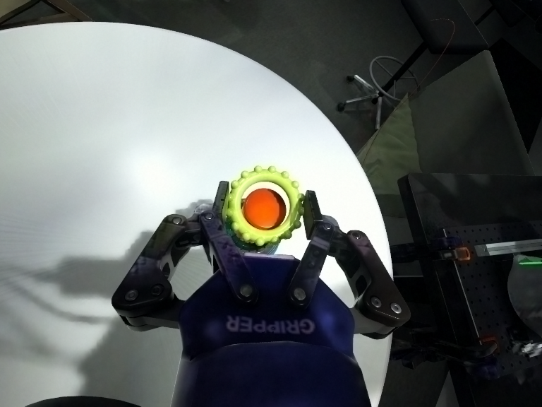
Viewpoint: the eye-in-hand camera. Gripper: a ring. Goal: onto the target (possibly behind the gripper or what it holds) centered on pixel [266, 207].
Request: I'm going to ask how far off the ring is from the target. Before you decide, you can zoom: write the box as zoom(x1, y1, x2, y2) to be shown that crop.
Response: zoom(190, 150, 310, 270)
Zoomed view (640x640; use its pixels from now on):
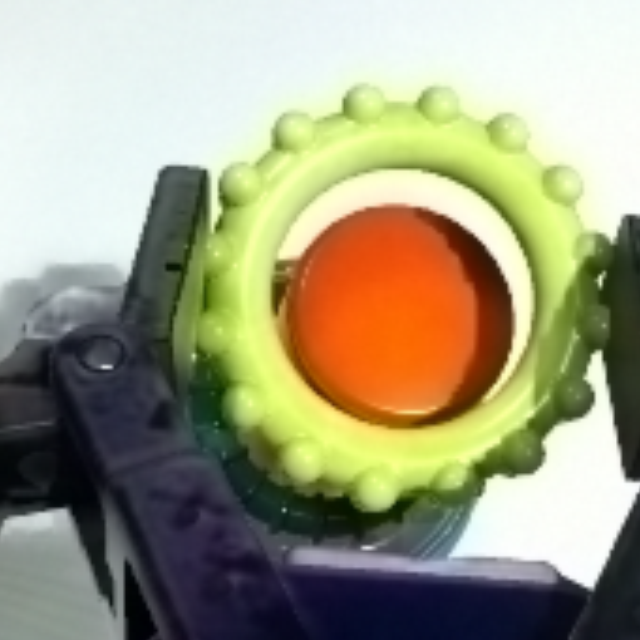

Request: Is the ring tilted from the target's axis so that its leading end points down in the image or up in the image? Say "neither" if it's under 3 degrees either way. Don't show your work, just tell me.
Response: up

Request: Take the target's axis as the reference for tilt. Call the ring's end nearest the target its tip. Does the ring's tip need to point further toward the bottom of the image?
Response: Yes

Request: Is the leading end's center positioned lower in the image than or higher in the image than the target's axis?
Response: lower

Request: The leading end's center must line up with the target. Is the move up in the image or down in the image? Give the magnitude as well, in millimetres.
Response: 1.8 mm up

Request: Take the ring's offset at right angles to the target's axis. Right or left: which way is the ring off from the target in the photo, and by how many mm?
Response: Left, 3.1 mm

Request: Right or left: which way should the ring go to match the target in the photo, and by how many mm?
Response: Right, 3.1 mm

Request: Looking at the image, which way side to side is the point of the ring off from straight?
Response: Right

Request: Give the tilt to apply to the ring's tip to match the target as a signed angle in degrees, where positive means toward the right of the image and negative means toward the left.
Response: -6°

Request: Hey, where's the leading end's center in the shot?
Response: [399, 303]

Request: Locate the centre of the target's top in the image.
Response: [407, 307]

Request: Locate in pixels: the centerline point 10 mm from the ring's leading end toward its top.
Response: [406, 294]

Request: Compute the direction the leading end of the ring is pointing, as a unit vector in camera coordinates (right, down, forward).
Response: [-0.13, 0.15, 0.98]

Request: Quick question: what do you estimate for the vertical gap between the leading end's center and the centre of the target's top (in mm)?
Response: 7.7

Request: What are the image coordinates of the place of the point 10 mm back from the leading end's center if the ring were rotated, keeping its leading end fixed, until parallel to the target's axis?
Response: [413, 284]

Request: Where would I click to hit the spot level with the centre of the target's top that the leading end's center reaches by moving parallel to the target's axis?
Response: [389, 316]
